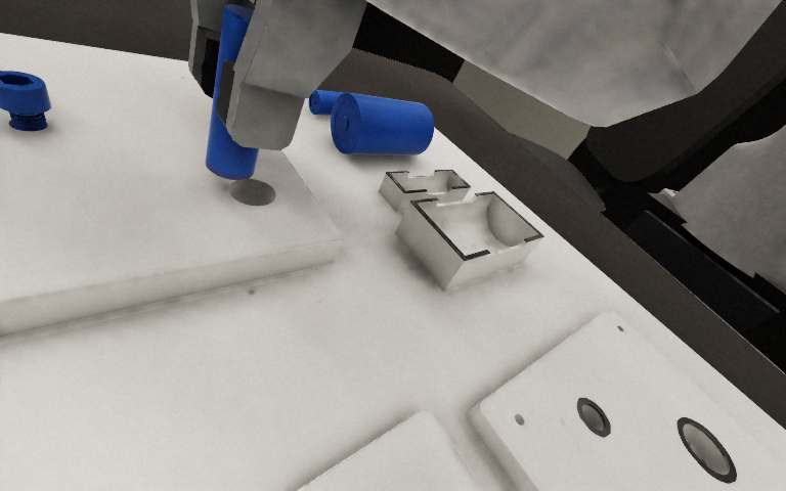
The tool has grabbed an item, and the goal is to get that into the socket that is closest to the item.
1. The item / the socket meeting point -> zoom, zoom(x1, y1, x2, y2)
zoom(130, 110, 310, 290)
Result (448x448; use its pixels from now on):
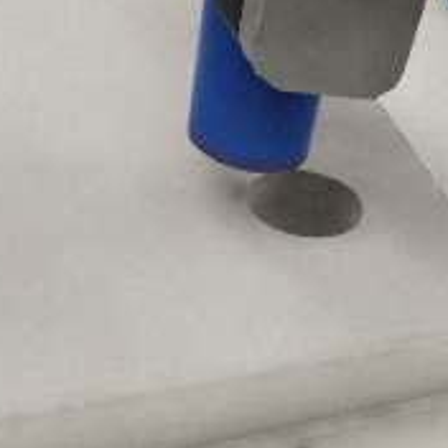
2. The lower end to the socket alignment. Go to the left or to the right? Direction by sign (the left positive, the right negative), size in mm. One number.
-8.5
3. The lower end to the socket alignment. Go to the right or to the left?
Right
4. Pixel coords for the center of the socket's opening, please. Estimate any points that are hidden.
[305, 201]
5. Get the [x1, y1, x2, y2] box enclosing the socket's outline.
[246, 169, 361, 236]
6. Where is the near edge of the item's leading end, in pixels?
[244, 173]
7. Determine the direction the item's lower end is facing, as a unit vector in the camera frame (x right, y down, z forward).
[-0.40, 0.72, 0.56]
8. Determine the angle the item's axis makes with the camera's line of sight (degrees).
58
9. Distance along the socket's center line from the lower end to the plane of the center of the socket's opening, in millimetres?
8.0 mm
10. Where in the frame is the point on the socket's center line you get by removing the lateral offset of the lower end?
[311, 158]
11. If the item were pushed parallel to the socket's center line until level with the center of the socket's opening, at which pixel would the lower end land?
[245, 187]
